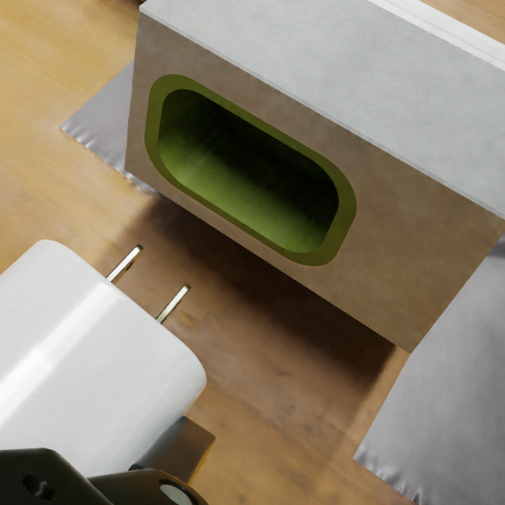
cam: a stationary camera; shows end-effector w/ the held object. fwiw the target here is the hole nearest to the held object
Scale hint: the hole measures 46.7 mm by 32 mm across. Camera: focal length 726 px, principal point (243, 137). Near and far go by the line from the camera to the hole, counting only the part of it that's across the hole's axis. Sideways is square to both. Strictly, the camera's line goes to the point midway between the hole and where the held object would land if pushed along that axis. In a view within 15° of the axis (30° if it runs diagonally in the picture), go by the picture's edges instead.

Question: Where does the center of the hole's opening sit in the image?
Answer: (241, 173)

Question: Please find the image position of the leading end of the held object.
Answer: (163, 268)

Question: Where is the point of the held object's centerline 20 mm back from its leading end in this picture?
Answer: (101, 338)

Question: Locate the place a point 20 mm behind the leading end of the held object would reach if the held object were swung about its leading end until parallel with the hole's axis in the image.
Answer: (100, 339)

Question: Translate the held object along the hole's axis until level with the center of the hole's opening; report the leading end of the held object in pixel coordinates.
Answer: (236, 186)

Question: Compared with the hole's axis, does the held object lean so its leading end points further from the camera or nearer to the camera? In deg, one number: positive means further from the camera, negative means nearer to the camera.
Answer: 0

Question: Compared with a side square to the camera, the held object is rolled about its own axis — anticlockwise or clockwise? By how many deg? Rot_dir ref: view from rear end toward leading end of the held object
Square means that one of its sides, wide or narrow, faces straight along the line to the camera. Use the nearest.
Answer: Anticlockwise, 5°

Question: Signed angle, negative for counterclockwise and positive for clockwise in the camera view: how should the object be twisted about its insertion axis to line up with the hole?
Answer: -11°

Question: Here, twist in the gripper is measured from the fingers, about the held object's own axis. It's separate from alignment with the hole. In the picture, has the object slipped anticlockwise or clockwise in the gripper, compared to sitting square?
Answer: clockwise

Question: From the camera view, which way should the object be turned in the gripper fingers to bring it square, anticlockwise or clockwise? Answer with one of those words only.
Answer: anticlockwise

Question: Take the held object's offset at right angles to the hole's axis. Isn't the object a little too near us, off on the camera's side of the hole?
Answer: No
